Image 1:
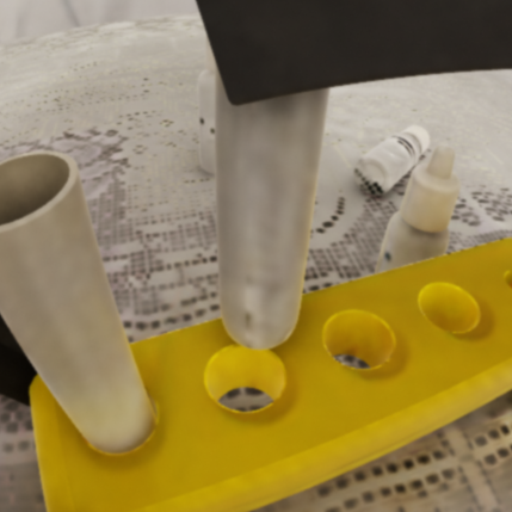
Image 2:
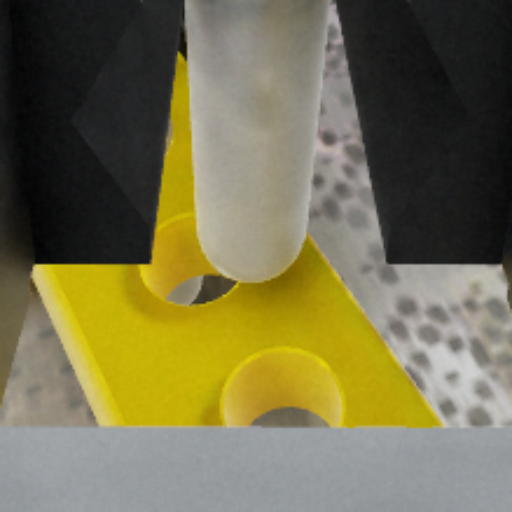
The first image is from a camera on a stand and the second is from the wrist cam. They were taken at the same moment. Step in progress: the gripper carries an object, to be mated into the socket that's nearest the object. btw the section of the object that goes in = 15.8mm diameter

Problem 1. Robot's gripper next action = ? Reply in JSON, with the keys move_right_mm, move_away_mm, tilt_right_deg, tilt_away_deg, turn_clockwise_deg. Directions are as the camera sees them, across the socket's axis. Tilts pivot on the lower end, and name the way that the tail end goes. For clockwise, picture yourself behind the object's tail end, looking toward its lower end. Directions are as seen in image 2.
{"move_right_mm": -8.5, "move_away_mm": 3.2, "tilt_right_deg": -5, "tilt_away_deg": 1, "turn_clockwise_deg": 0}
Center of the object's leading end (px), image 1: (259, 330)
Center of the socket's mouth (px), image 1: (245, 376)
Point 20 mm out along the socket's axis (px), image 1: (244, 312)
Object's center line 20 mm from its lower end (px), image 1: (262, 253)
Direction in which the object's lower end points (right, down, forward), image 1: [-0.09, 0.72, 0.68]
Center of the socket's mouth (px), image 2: (194, 257)
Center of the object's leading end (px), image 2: (250, 248)
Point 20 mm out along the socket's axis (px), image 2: (177, 177)
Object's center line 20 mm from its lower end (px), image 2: (253, 164)
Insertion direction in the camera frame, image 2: [0.07, 0.70, 0.71]
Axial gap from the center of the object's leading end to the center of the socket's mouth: 4.2 mm
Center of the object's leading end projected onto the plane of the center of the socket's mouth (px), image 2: (253, 264)
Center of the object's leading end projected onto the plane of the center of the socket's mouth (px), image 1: (258, 342)
